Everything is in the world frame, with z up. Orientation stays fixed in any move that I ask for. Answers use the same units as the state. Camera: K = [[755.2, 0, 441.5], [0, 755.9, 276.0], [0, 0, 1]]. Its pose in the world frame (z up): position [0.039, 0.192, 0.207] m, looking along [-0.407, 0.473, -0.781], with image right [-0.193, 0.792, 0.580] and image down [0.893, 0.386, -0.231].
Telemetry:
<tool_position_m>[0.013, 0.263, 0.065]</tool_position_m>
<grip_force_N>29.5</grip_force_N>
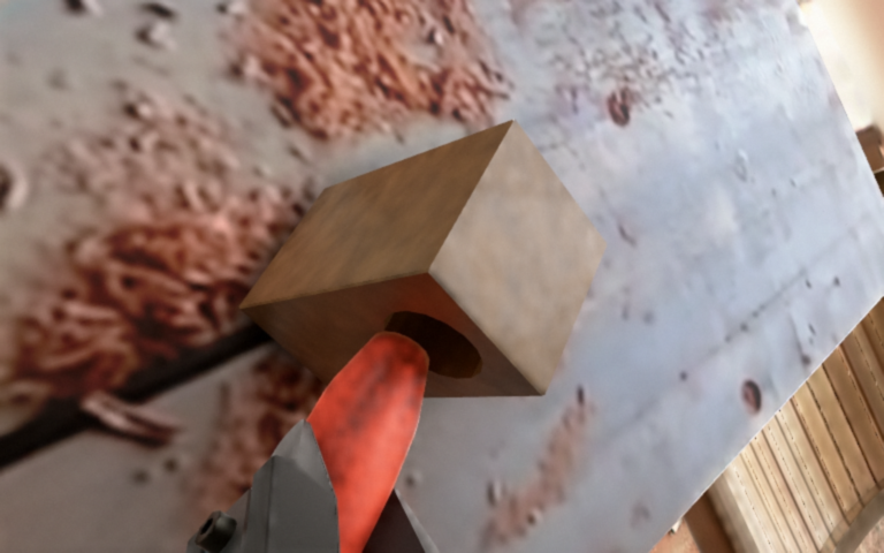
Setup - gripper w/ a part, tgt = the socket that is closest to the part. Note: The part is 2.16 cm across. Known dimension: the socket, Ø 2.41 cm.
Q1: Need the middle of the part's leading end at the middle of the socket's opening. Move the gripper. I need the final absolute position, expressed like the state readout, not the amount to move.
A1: [0.010, 0.268, 0.069]
